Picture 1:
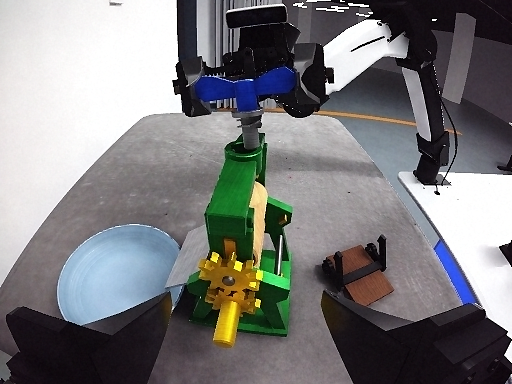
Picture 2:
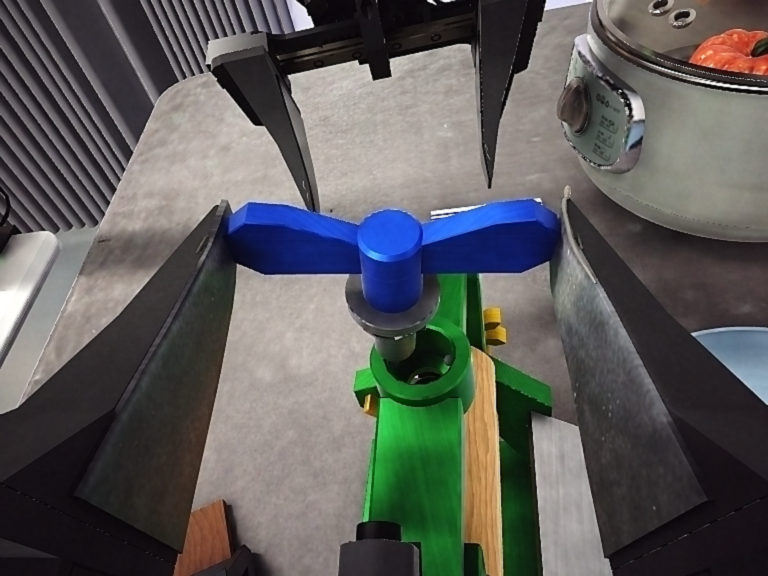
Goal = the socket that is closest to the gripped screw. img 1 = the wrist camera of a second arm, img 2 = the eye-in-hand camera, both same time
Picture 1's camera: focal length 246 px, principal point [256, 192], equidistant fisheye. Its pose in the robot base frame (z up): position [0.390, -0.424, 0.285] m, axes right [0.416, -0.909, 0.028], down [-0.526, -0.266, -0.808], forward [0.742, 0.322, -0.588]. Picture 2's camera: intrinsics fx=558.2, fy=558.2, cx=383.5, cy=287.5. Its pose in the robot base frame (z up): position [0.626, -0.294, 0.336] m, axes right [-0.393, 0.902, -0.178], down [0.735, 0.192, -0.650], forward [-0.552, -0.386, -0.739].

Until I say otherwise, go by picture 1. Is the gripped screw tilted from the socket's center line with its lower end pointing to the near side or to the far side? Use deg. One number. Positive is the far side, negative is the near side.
-8

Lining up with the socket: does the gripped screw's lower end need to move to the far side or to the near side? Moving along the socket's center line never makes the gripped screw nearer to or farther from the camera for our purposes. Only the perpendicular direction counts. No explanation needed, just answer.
Far side

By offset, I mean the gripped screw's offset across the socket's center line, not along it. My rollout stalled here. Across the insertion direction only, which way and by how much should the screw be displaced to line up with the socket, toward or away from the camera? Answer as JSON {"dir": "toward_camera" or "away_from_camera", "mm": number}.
{"dir": "away_from_camera", "mm": 3}
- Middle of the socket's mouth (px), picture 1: [243, 147]
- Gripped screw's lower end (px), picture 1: [252, 148]
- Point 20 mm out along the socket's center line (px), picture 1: [243, 123]
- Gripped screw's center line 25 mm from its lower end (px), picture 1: [248, 116]
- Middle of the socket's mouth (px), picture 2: [419, 353]
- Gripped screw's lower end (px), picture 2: [395, 345]
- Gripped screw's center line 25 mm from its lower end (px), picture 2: [393, 299]
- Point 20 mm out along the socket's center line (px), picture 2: [409, 311]
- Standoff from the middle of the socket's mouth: 1 mm
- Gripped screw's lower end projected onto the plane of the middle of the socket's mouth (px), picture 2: [395, 348]
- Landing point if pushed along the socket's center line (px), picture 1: [252, 149]
